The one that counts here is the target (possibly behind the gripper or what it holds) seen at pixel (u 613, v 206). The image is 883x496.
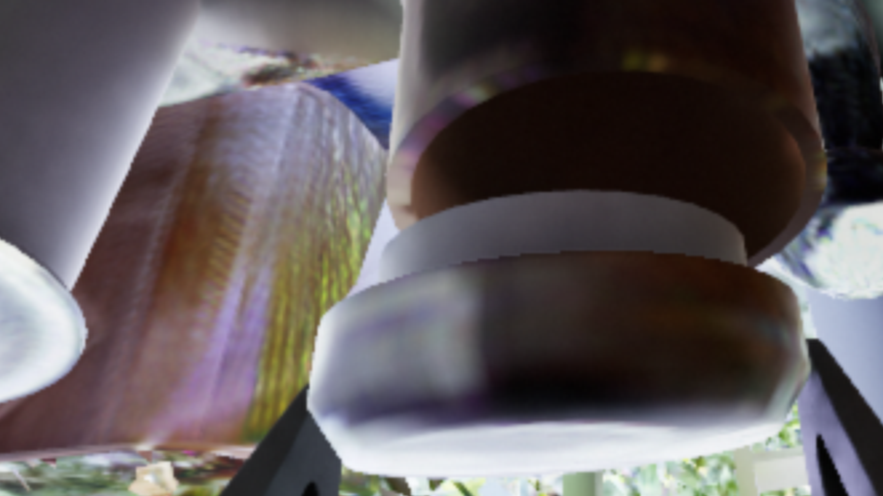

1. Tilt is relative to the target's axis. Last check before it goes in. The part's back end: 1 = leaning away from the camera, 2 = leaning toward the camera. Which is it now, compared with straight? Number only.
1
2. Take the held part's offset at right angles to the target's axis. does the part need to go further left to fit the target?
no
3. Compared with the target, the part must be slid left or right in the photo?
Right
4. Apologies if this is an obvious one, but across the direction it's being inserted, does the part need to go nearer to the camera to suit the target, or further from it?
nearer
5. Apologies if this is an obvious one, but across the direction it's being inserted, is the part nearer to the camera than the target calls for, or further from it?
further
